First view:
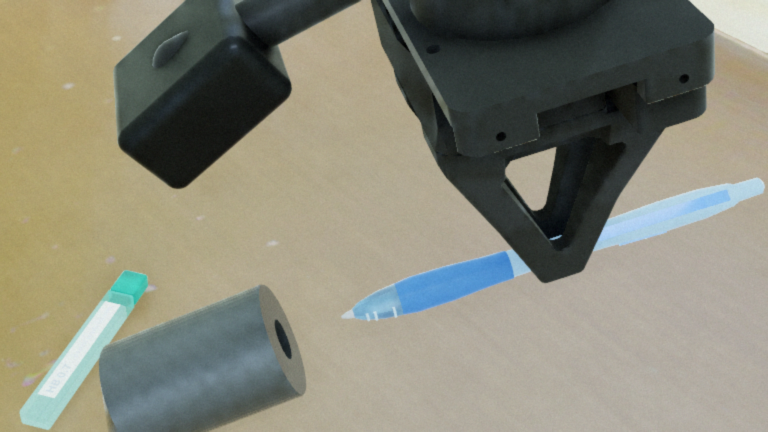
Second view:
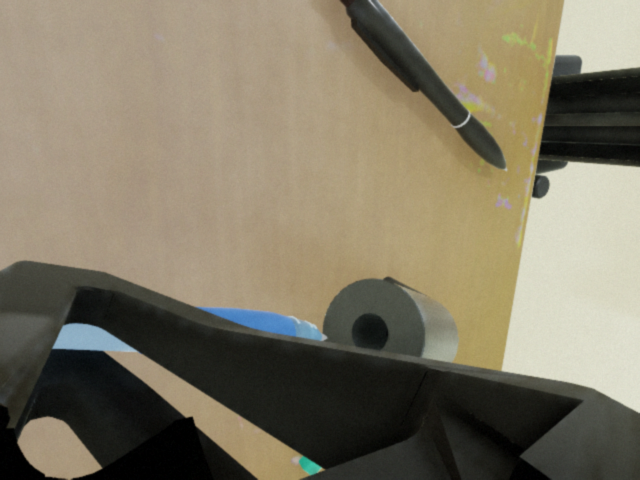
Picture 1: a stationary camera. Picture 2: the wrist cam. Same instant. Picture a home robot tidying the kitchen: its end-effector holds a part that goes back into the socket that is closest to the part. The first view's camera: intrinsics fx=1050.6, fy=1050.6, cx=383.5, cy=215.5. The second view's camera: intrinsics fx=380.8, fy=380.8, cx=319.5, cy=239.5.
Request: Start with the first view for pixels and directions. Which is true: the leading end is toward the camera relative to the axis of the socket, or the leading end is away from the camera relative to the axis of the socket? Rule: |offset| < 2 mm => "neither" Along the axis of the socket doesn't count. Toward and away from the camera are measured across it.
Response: Away
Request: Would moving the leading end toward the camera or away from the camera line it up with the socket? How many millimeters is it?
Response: Toward, 6.4 mm
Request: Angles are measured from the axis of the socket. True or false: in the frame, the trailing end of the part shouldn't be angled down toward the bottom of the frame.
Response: True
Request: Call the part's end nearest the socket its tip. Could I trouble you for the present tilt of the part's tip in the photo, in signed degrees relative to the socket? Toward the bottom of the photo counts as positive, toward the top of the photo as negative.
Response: -4°
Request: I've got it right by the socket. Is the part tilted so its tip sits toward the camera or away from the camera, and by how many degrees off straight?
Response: Tip toward the camera, 9°
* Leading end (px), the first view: x=341, y=317
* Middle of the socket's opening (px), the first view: x=283, y=339
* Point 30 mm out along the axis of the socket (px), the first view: x=372, y=304
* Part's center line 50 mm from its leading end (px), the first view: x=491, y=270
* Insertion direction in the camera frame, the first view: [-0.93, 0.37, 0.08]
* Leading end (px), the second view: x=326, y=337
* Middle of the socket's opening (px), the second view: x=369, y=333
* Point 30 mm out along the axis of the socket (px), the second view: x=325, y=330
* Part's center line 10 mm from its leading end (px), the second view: x=304, y=336
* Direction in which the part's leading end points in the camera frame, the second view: [0.63, 0.22, 0.74]
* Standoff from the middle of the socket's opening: 18.6 mm
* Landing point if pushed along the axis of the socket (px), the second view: x=352, y=338
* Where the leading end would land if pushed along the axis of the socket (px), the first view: x=287, y=338
